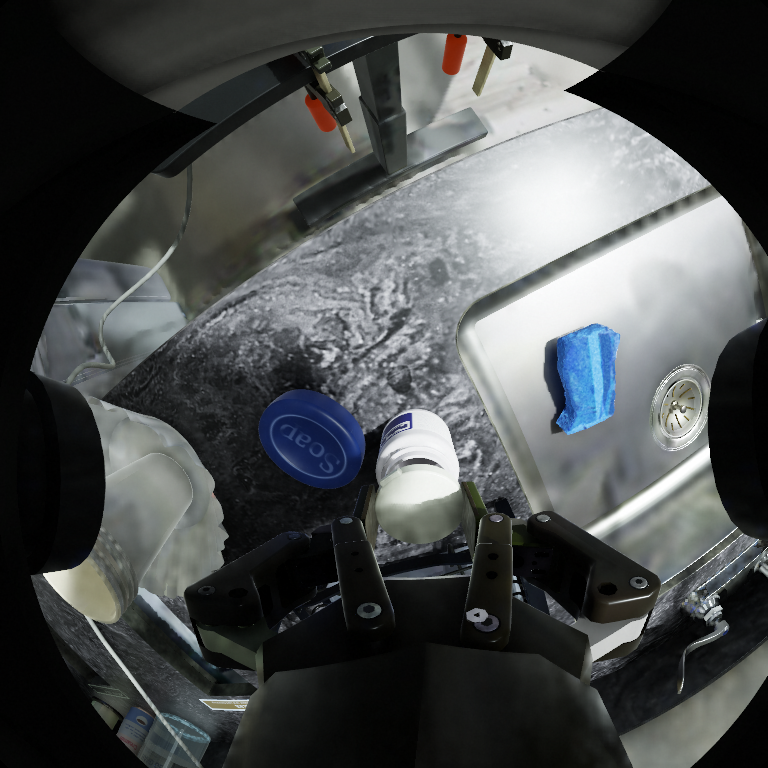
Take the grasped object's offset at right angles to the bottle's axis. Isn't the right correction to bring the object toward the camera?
No
